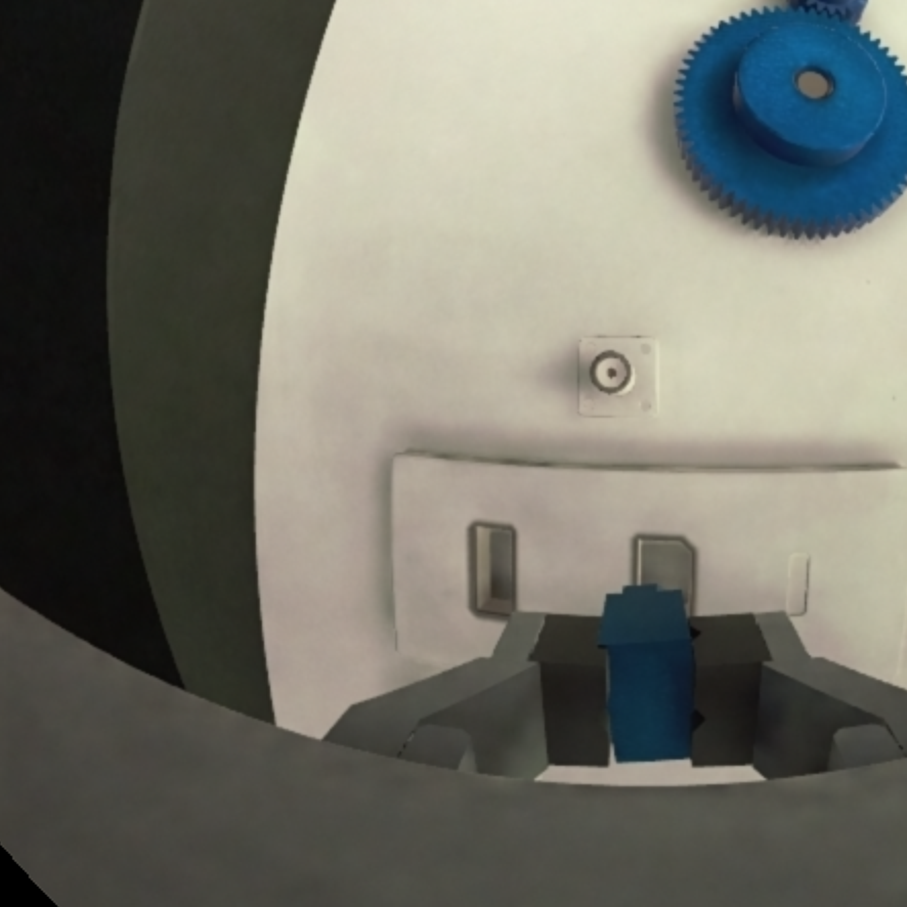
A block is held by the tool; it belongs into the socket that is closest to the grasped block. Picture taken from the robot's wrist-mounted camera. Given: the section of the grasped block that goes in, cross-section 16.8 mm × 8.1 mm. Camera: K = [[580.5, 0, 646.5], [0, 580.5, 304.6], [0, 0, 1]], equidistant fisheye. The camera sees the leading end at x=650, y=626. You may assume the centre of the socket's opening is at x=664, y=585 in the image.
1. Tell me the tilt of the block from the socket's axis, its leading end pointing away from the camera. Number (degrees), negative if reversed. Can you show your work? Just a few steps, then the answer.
Leading end at x=650, y=626
20 mm back along its center line: x=651, y=685
If it were straight, that would be at x=642, y=674
The difference has a component of 10.3 px further from the camera
At about 5.9 px/mm, that's 10.3 / 5.9 = 1.7 mm
Its tail end leans asin(1.7 / 20) = 5° that way, so its leading end points nearer to the camera
=> -5
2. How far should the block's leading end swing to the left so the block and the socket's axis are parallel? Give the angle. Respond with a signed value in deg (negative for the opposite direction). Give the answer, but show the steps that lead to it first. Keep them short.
Leading end at x=650, y=626
20 mm back along its center line: x=651, y=685
If it were straight, that would be at x=642, y=674
The difference has a component of 10.5 px to the right
At about 7.07 px/mm, that's 10.5 / 7.07 = 1.5 mm
Its tail end leans asin(1.5 / 20) = 4° that way, so its leading end points to the left
=> -4
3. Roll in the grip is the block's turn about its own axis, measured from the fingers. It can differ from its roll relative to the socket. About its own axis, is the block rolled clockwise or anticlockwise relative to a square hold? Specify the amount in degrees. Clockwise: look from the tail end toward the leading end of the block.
5° anticlockwise
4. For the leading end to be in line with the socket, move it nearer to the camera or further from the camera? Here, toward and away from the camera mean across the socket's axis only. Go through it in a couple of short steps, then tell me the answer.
Leading end at x=650, y=626, socket at x=664, y=585
Gap along the axis ≈ 21.8 mm
Pushed straight in, it lands at x=655, y=589
Its miss has a component of 5.3 px further from the camera
Scale that way ≈ 4.39 px/mm
Offset = 5.3 / 4.39 = 1.2 mm
=> Nearer
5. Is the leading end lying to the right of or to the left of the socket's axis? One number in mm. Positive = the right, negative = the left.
-1.7
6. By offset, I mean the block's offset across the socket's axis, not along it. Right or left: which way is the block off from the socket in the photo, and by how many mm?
Left, 1.7 mm
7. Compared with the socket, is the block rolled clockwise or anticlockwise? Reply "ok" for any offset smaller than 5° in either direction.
Anticlockwise
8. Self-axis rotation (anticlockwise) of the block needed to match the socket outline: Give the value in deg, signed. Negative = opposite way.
-6
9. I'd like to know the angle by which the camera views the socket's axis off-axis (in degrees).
17
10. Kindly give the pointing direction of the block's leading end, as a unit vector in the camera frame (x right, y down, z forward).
[-0.01, 0.09, 1.00]
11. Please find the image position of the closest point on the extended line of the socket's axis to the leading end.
x=660, y=621
